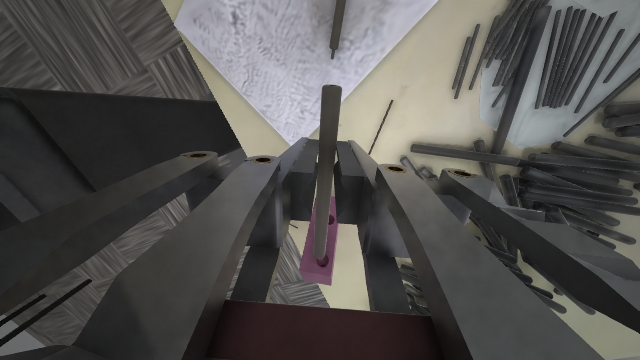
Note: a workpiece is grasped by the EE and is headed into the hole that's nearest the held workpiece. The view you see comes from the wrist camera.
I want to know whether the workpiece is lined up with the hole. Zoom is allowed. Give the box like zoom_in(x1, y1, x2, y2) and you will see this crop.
zoom_in(290, 220, 390, 320)
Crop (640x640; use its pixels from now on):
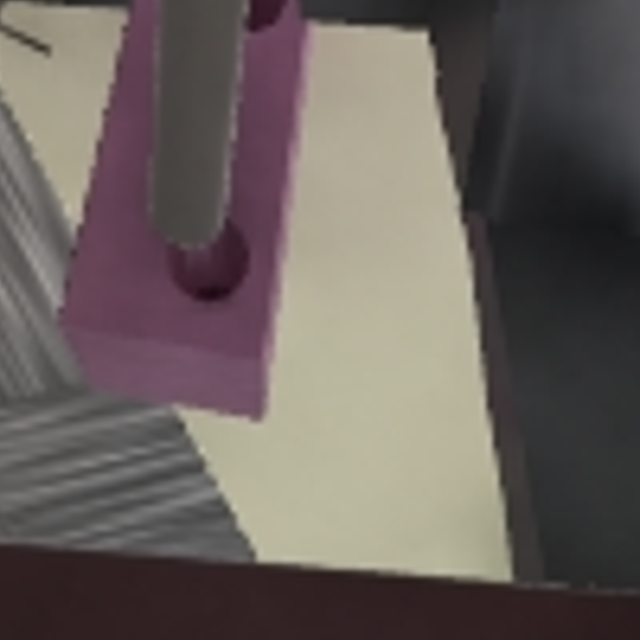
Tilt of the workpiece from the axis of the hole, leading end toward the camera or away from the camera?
Toward
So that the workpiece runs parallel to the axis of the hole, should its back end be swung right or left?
Left
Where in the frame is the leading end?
[186, 219]
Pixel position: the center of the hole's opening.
[208, 257]
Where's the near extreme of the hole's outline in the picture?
[214, 301]
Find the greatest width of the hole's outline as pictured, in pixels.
87 px
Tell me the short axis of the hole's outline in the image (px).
83 px
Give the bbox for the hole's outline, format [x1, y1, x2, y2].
[166, 215, 249, 301]
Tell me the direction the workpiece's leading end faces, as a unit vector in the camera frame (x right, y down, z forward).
[-0.05, 0.85, 0.52]
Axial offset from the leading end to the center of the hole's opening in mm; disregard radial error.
Can't tell exactly from this far: about 5 to 26 mm. A closer look would help.
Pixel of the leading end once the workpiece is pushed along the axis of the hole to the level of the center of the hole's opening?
[191, 251]
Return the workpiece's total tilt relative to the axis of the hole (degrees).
21 deg
